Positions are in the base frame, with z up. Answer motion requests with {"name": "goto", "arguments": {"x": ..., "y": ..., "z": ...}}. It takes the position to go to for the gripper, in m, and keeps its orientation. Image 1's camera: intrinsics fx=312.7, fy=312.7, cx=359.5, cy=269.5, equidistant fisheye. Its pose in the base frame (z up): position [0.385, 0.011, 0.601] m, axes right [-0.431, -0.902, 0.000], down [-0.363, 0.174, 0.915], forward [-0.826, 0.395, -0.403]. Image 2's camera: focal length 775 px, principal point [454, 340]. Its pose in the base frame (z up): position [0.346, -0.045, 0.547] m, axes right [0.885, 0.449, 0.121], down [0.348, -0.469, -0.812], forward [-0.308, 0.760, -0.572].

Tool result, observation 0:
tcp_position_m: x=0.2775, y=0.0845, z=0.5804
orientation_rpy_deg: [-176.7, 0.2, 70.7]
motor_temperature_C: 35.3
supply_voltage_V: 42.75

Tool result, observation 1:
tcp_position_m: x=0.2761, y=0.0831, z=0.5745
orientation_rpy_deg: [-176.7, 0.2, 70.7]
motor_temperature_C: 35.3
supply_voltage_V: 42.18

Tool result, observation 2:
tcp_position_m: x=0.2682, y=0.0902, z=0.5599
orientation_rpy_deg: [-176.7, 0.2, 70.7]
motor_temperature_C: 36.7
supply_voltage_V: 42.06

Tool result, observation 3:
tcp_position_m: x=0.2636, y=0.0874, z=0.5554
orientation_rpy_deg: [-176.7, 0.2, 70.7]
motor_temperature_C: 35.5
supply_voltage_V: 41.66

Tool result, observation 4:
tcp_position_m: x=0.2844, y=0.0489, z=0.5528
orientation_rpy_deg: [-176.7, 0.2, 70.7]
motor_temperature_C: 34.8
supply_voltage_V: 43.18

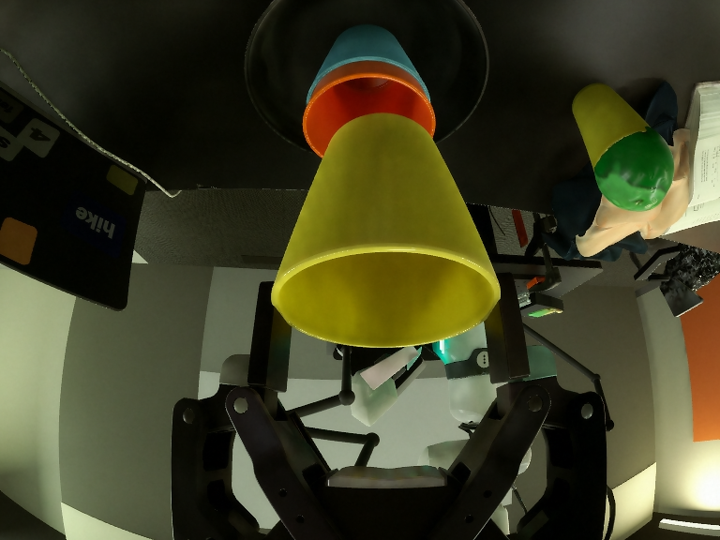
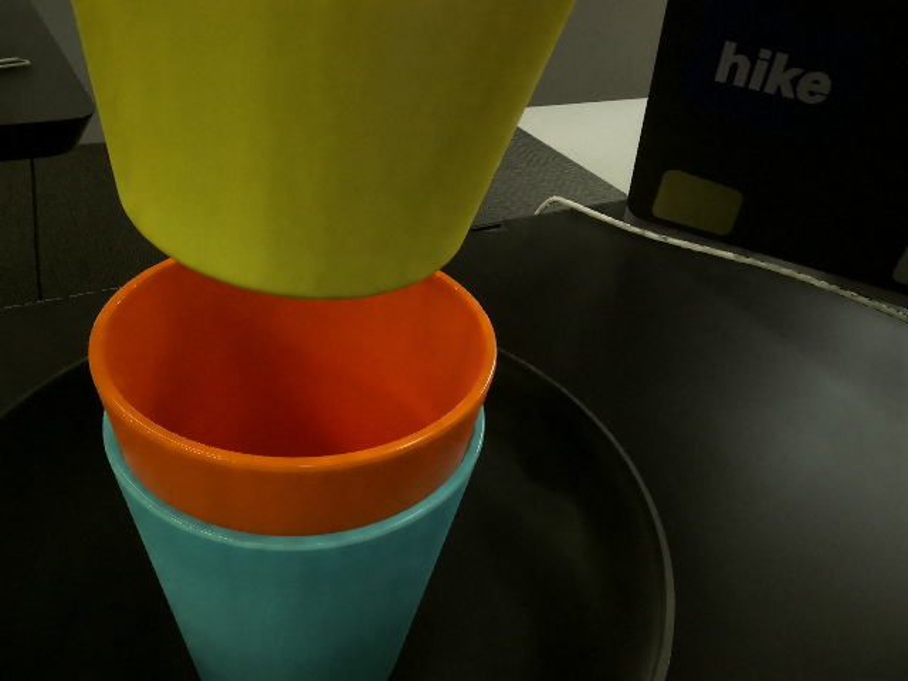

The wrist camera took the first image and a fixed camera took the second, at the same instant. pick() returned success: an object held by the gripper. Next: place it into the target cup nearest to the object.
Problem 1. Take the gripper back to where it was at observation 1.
{"name": "goto", "arguments": {"x": 0.2761, "y": 0.0831, "z": 0.5745}}
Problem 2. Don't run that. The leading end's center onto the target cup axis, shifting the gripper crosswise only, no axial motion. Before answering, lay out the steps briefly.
Now at x=0.2844, y=0.0489, z=0.5528
Move by x=-0.0053, y=0.0086, z=0.0000
x: 0.2844 - 0.0053 = 0.2791
y: 0.0489 + 0.0086 = 0.0575
z: 0.5528 + 0.0000 = 0.5528
Answer: {"name": "goto", "arguments": {"x": 0.2791, "y": 0.0575, "z": 0.5528}}
